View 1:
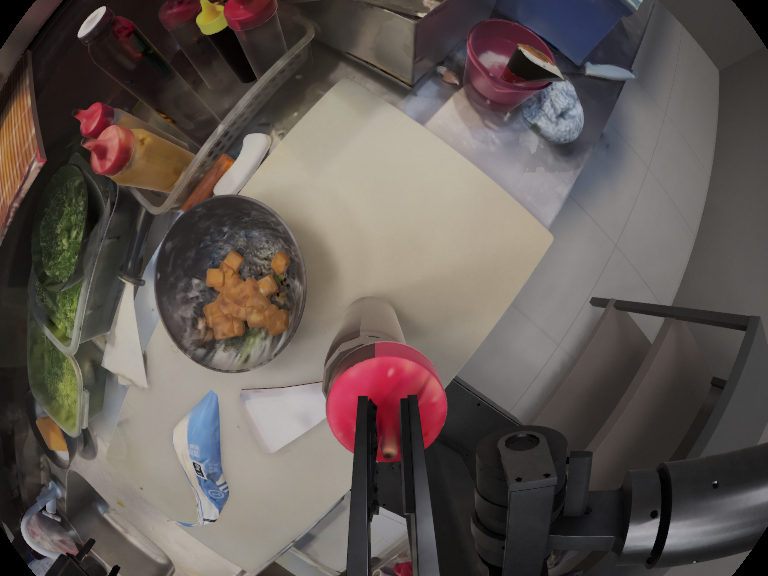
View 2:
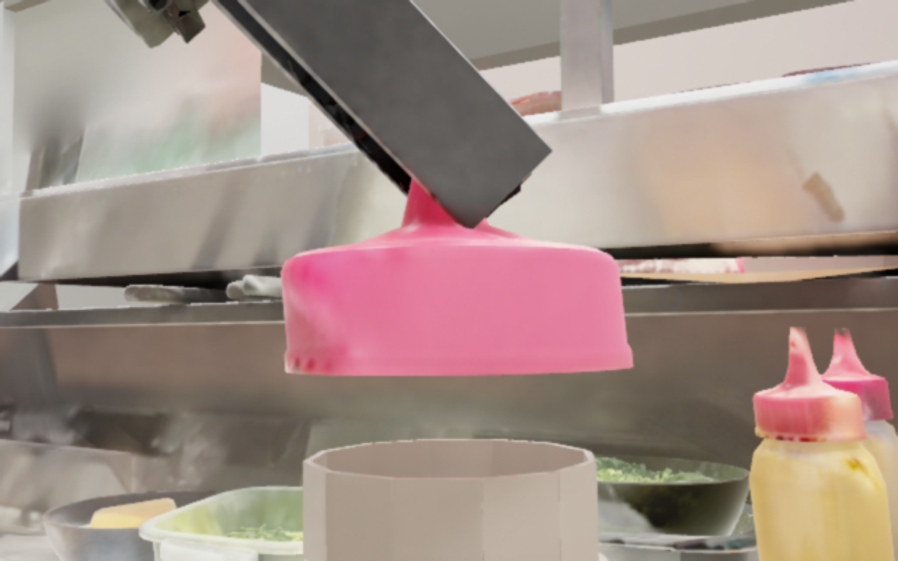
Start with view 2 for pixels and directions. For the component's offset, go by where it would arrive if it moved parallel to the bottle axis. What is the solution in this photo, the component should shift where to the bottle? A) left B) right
A
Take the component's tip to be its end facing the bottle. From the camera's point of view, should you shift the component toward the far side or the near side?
The far side
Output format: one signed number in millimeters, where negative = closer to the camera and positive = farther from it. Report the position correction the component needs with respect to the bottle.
10
